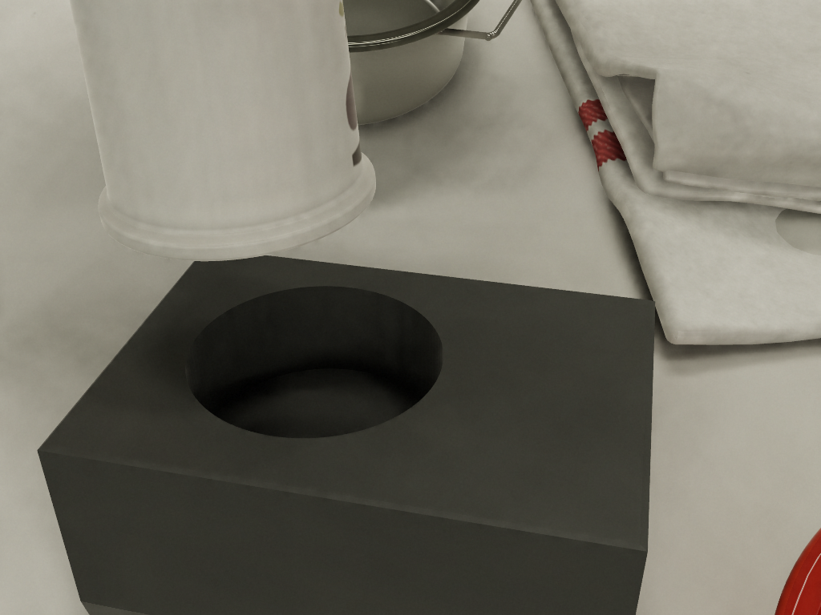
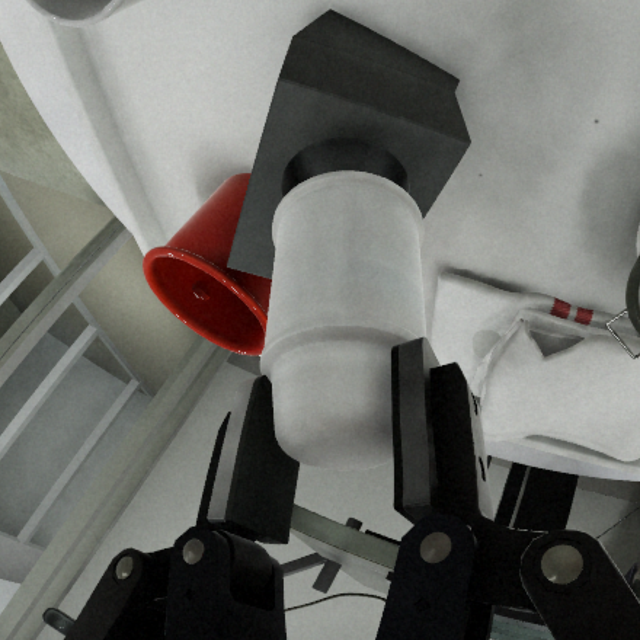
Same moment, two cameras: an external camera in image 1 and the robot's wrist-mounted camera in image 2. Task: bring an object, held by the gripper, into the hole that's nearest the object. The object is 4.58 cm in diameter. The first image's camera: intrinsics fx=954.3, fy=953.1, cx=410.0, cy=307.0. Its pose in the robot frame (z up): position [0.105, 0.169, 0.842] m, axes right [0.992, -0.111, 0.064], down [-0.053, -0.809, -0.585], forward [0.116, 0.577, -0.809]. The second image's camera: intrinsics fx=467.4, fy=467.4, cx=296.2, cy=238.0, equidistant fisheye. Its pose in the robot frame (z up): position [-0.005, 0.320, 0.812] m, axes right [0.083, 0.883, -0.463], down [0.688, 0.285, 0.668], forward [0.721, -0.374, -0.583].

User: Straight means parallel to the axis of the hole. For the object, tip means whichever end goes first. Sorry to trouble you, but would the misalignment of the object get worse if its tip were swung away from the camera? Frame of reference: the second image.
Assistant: Yes
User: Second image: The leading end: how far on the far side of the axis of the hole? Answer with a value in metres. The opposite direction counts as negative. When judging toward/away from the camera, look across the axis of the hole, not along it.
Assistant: -0.011
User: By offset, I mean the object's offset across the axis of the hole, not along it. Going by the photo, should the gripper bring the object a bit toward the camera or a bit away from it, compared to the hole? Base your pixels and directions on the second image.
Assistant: A bit away from the camera, 11 mm.
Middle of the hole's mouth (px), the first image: [315, 353]
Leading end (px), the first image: [240, 196]
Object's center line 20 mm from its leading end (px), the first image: [222, 81]
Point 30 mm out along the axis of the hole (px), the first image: [305, 210]
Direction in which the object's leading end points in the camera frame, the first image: [0.05, 0.85, 0.53]
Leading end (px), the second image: [347, 232]
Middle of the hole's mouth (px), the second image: [345, 191]
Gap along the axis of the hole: 0.032 m
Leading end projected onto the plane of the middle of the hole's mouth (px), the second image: [351, 168]
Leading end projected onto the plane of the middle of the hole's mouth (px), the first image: [258, 351]
